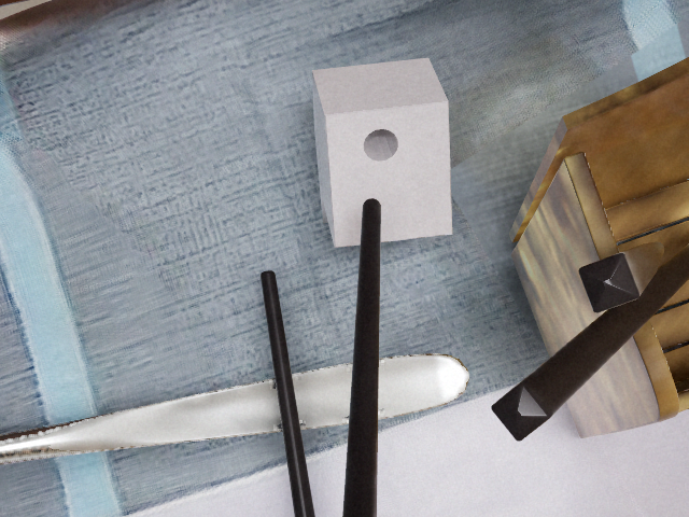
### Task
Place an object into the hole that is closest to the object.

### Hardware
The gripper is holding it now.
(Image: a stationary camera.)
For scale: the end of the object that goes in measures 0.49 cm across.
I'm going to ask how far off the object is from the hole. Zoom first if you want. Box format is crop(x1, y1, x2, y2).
crop(250, 70, 480, 300)
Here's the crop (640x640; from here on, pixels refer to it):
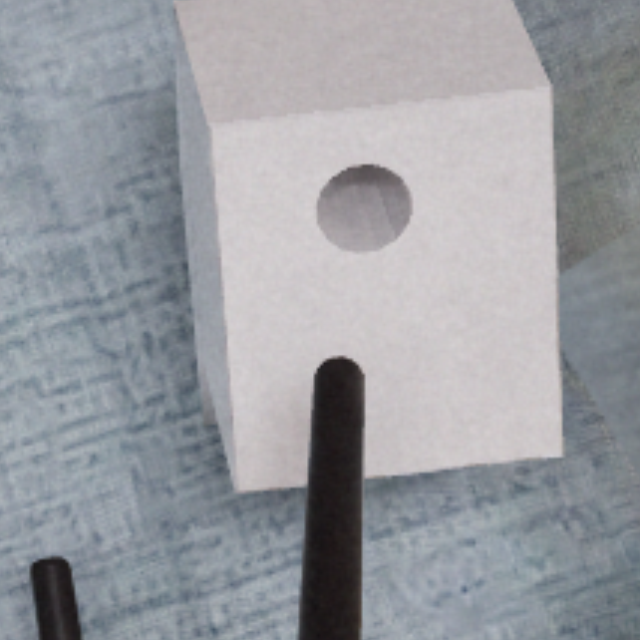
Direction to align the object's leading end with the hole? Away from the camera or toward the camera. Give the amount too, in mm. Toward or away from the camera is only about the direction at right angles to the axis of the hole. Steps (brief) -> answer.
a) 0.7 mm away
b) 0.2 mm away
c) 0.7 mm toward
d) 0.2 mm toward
Leading end at [339, 372], hole at [364, 208]
Gap along the axis ≈ 27.7 mm
Pushed straight in, it lands at [298, 237]
Its miss has a component of 6.9 px away from the camera
Scale that way ≈ 9.58 px/mm
Offset = 6.9 / 9.58 = 0.7 mm
Answer: c
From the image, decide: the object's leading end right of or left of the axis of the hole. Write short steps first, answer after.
Leading end at [339, 372], hole at [364, 208]
Gap along the axis ≈ 27.7 mm
Pushed straight in, it lands at [298, 237]
Its miss has a component of 71.2 px left
Scale that way ≈ 10.71 px/mm
Offset = 71.2 / 10.71 = 6.6 mm
Answer: left
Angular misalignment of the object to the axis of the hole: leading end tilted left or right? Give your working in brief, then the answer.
Leading end at [339, 372]
30 mm back along its center line: [331, 586]
If it were straight, that would be at [390, 540]
The difference has a component of 70.9 px left
At about 12.18 px/mm, that's 70.9 / 12.18 = 5.8 mm
Its back end leans asin(5.8 / 30) = 11° that way, so its leading end points right
Answer: right
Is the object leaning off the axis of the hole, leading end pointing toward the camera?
yes
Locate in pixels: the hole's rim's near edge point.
[350, 166]
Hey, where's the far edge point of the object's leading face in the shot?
[346, 393]
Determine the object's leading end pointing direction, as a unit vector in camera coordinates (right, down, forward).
[0.04, -0.62, 0.79]
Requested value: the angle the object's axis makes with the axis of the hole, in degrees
13
